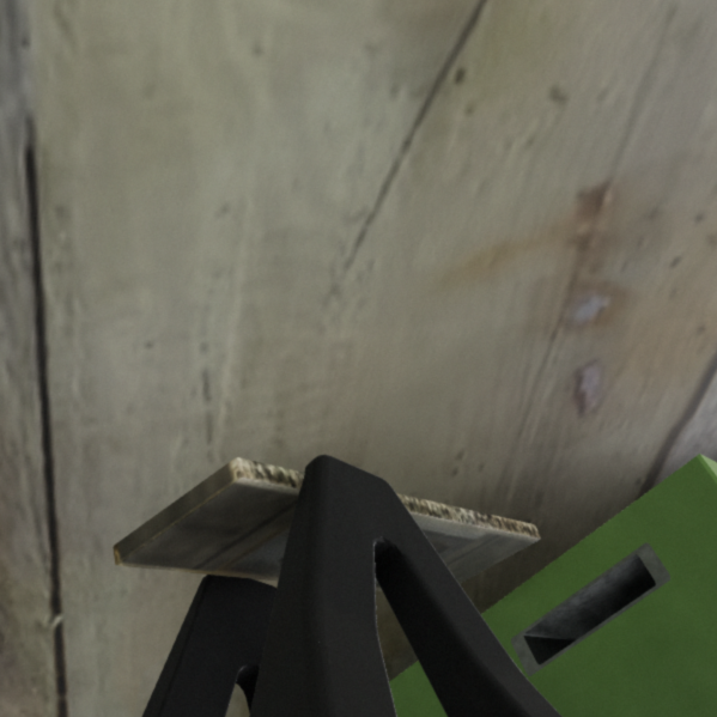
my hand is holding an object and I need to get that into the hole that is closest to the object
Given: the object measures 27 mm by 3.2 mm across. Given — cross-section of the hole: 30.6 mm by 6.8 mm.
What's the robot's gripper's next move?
Turn the object 7° counterclockwise, as seen from its tail end. Shift the object 6.0 mm toward the bottom of the picture and 14.8 mm to the near side. Then guide it straight in.
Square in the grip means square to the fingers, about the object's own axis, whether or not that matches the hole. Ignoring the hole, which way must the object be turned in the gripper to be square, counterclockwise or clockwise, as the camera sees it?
It must be turned counterclockwise in the gripper.
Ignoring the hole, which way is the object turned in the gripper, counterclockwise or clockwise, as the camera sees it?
It's turned clockwise in the gripper.
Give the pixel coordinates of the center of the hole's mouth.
(587, 610)
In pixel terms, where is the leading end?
(484, 561)
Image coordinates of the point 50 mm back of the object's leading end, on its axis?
(324, 536)
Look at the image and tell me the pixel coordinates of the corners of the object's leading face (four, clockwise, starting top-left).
(431, 582), (535, 523), (542, 539), (436, 597)
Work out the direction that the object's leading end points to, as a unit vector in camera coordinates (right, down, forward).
[0.64, 0.32, 0.70]
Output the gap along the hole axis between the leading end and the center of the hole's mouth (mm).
16.0 mm
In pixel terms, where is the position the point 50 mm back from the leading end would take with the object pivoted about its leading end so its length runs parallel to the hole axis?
(321, 529)
